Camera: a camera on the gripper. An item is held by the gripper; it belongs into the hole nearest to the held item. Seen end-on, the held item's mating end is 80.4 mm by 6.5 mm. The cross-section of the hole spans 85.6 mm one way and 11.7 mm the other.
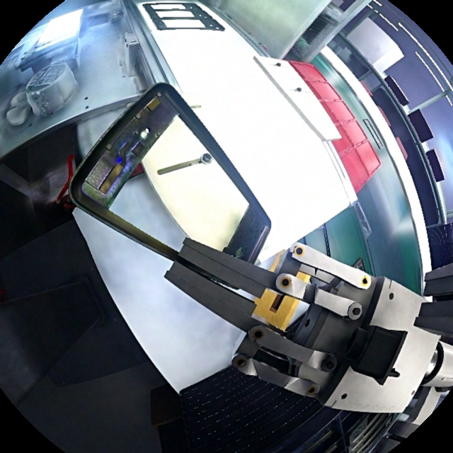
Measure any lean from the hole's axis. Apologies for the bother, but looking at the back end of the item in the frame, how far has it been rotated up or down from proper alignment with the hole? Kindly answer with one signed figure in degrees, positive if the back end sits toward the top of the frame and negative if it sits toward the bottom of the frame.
-4°
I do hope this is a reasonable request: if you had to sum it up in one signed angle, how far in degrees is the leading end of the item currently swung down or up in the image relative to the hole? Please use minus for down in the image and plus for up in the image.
+4°
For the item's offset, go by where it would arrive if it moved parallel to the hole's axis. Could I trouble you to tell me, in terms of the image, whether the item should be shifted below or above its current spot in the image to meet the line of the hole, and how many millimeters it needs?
Above, 4.9 mm
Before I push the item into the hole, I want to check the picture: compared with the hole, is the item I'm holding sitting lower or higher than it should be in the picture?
lower
